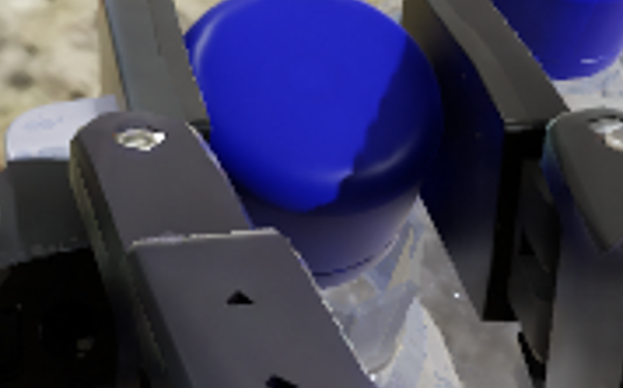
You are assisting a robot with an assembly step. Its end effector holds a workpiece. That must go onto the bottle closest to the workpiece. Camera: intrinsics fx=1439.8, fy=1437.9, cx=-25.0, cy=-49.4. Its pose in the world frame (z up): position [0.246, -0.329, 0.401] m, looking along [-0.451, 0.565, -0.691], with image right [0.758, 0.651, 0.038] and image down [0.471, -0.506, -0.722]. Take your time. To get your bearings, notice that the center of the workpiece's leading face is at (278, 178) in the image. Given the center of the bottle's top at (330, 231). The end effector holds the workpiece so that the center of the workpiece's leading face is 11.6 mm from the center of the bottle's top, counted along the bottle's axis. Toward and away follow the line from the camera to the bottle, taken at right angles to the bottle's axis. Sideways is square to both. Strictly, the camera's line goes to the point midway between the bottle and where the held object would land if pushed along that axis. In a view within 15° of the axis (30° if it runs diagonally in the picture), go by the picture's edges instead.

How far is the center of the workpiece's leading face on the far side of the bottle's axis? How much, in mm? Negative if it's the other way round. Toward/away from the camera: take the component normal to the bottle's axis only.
-4.4
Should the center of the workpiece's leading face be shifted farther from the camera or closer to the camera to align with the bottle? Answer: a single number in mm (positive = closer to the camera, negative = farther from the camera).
-4.4
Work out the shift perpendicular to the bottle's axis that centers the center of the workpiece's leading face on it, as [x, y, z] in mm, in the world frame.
[5.9, 6.4, 0.0]
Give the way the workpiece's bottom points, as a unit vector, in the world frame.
[-0.04, 0.11, -0.99]
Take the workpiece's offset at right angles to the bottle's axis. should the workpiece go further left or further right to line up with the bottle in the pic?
further right
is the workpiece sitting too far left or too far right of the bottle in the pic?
too far left
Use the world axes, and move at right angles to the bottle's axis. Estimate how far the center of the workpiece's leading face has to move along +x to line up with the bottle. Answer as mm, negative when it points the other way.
5.9
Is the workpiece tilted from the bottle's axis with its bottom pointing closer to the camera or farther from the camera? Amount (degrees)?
farther, 7°
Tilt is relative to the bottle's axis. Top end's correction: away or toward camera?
away
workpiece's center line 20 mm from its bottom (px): (309, 80)
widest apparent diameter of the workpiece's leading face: 259 px
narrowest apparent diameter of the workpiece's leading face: 211 px
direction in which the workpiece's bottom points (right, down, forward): [0.00, 0.64, 0.77]
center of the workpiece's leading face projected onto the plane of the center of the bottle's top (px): (261, 236)
